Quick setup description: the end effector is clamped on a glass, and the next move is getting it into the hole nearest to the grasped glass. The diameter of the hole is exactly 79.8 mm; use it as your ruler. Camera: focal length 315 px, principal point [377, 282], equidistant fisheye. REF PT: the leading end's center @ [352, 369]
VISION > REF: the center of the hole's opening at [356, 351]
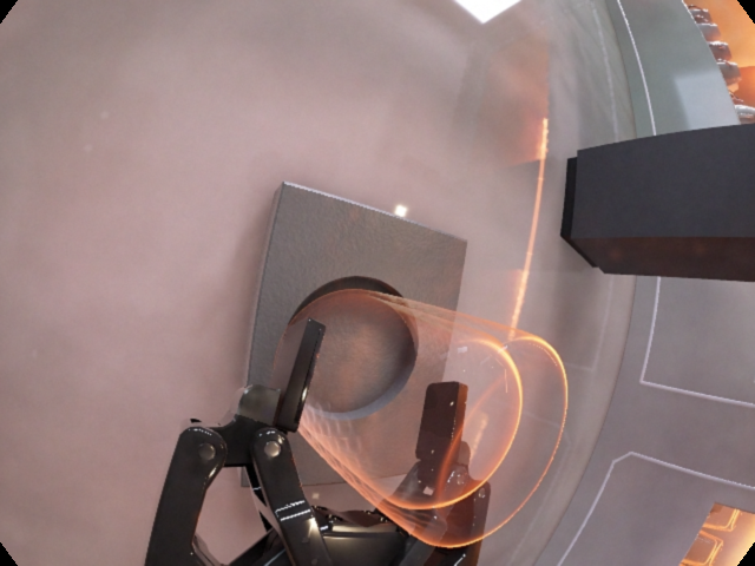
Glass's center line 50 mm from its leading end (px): [412, 403]
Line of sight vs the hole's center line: 29°
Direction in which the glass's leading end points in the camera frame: [-0.49, -0.01, 0.87]
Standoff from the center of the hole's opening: 13.2 mm
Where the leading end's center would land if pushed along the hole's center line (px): [342, 361]
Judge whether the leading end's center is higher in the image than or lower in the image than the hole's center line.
Lower
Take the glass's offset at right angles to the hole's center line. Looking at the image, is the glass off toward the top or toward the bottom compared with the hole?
It's off toward the bottom of the image.
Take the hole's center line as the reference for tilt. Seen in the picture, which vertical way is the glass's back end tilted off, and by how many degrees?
Up, 2°
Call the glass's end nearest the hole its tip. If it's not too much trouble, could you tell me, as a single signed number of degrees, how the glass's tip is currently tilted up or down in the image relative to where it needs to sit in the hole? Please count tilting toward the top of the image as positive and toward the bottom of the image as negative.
-2°
